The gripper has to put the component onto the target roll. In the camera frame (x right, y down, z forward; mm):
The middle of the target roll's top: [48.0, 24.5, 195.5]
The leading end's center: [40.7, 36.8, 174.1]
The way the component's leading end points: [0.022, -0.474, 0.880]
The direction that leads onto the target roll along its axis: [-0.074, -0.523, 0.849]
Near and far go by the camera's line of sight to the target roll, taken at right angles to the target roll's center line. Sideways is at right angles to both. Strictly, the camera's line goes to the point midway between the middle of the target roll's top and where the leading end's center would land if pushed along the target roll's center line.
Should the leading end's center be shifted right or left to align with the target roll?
Right
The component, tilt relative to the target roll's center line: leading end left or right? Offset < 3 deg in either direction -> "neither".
Right
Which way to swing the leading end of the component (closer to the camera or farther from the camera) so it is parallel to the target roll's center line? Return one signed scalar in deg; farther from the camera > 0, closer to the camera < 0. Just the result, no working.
-5
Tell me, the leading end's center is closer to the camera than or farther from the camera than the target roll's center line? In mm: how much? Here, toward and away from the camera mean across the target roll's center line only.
4 mm closer
